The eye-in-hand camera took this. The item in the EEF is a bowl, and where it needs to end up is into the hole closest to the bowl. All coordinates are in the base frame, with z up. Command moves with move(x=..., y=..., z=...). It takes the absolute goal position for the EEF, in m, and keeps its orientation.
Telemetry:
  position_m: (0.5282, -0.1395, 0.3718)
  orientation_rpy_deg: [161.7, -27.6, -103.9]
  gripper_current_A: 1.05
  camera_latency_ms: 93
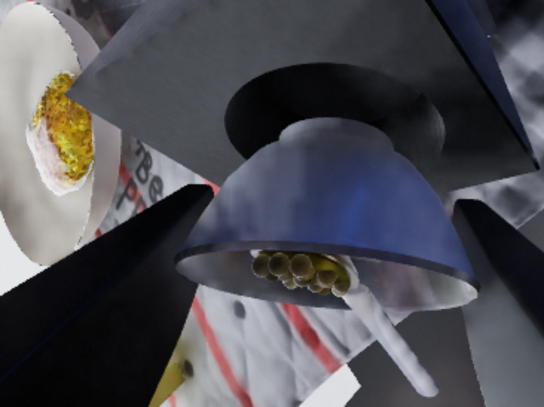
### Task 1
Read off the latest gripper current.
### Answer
1.05 A
